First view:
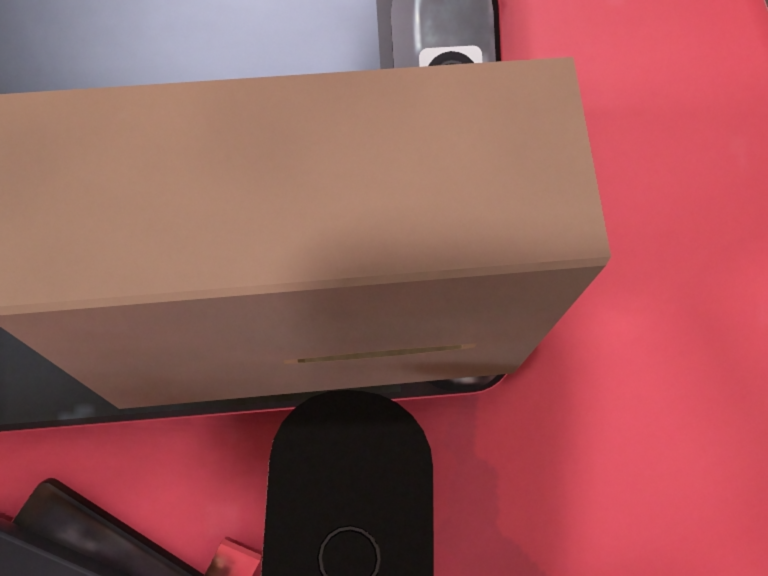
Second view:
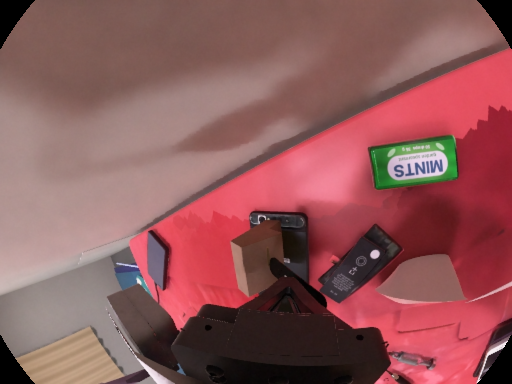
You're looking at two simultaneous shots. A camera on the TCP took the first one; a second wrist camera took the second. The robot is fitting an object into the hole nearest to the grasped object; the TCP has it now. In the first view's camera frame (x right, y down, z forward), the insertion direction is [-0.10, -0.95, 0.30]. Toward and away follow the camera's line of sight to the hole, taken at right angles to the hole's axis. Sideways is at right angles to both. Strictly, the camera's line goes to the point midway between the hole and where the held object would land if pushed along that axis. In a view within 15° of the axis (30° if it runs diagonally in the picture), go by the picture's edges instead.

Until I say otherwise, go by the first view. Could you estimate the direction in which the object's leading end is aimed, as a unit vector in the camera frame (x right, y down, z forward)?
[0.02, -0.92, 0.40]

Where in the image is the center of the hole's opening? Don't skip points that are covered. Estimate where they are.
[380, 354]

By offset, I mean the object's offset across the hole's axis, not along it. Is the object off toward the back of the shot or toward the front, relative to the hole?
Toward the front

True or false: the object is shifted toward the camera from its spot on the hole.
True

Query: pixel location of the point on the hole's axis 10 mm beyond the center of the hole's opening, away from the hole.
[389, 441]

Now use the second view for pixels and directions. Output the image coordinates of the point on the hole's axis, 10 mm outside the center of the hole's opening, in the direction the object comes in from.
[275, 260]

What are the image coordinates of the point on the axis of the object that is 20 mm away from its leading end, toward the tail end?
[282, 273]

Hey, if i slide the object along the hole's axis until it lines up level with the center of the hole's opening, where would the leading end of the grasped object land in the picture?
[267, 261]

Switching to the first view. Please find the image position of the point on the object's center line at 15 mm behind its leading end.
[349, 531]

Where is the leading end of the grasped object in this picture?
[354, 391]

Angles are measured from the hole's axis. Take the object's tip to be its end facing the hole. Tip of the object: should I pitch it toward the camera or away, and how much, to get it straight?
Toward, 6.1°

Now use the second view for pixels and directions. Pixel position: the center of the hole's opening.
[268, 257]

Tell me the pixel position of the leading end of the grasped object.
[269, 262]

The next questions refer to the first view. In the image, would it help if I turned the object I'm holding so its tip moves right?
No

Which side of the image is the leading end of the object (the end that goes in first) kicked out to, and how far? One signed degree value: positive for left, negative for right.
-6.6°

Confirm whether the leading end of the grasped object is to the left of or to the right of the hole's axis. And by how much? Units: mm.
Left, 3 mm

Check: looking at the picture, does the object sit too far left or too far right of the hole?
Too far left

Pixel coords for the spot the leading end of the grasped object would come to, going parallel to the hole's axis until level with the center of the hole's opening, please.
[350, 352]

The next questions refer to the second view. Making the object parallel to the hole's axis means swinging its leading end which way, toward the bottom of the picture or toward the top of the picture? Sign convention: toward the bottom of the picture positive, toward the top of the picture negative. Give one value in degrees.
+9.0

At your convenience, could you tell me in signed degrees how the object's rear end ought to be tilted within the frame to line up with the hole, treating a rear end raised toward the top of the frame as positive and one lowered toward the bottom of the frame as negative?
+9.0°
